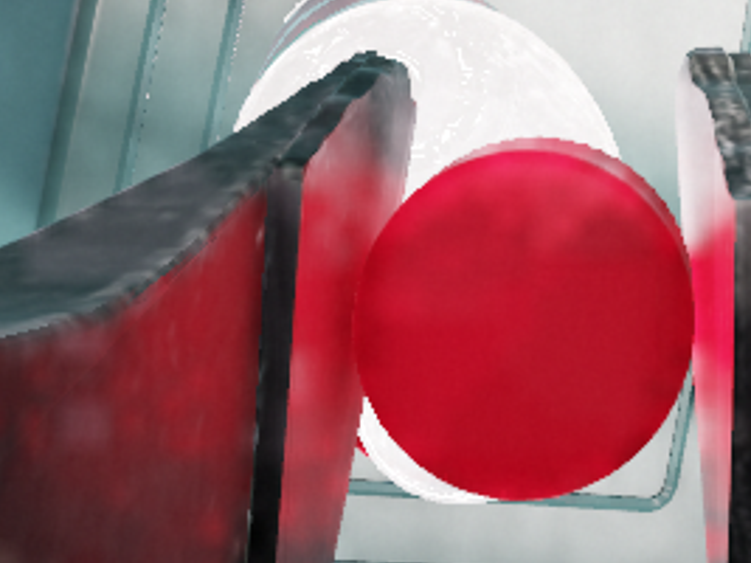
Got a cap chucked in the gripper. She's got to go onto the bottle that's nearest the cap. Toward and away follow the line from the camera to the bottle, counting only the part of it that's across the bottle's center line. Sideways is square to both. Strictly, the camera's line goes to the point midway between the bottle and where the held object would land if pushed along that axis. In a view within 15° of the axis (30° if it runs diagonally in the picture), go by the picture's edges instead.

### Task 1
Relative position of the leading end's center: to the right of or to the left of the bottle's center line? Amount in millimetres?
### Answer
right, 8.7 mm

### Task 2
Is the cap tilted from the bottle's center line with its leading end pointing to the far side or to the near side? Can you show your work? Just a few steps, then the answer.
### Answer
Leading end at (536, 296)
10 mm back along its center line: (526, 318)
If it were straight, that would be at (552, 327)
The difference has a component of 18.5 px to the near side
At about 10.53 px/mm, that's 18.5 / 10.53 = 1.8 mm
Its rear end leans asin(1.8 / 10) = 10° that way, so its leading end points to the far side
Answer: far side

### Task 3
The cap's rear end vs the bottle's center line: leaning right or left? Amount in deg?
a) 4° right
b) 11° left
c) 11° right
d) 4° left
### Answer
b

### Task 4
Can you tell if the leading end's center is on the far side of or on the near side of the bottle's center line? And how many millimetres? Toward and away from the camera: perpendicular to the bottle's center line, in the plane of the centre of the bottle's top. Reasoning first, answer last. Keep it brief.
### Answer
Leading end at (536, 296), bottle at (475, 385)
Gap along the axis ≈ 5.7 mm
Pushed straight on, it lands at (528, 280)
Its miss has a component of 74.6 px to the near side
Scale that way ≈ 9.4 px/mm
Offset = 74.6 / 9.4 = 7.9 mm
Answer: near side, 7.9 mm
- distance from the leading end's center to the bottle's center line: 11.8 mm
